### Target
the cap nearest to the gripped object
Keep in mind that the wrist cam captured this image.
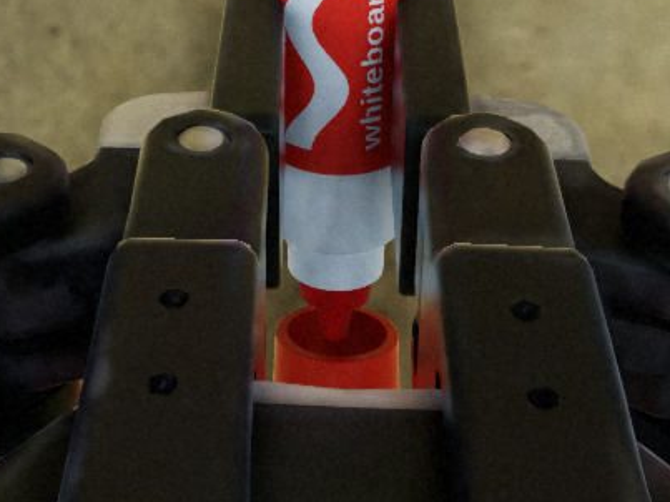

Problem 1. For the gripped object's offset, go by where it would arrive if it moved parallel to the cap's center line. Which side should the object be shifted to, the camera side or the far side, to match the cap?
The far side, 1.6 mm.
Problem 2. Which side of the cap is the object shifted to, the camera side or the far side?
The camera side, 1.6 mm.
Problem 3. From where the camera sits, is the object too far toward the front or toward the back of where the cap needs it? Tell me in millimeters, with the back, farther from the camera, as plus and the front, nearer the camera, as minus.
-1.6 mm
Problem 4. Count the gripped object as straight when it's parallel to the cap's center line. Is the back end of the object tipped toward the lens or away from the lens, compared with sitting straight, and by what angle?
Toward the lens, 4°
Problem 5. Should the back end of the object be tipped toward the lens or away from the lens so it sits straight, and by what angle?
Away from the lens, 4°
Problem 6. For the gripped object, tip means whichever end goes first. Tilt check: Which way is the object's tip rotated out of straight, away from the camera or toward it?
The tip is rotated 4° away from the camera.
